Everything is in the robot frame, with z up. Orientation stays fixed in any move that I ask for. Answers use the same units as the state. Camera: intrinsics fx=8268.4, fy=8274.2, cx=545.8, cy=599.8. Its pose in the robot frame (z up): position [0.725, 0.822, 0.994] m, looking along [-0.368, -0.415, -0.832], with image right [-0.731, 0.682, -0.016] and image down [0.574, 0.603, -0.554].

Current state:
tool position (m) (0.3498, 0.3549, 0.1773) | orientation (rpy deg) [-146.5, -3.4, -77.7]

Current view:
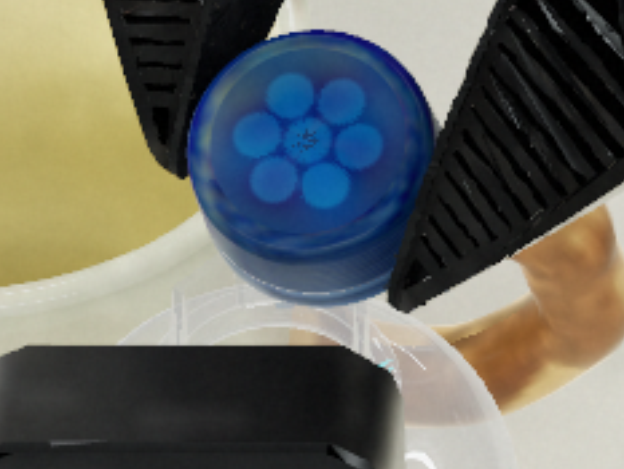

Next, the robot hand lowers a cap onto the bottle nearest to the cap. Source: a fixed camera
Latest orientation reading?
[-146.5, -3.4, -77.7]
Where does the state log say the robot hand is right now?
(0.3498, 0.3549, 0.1773)
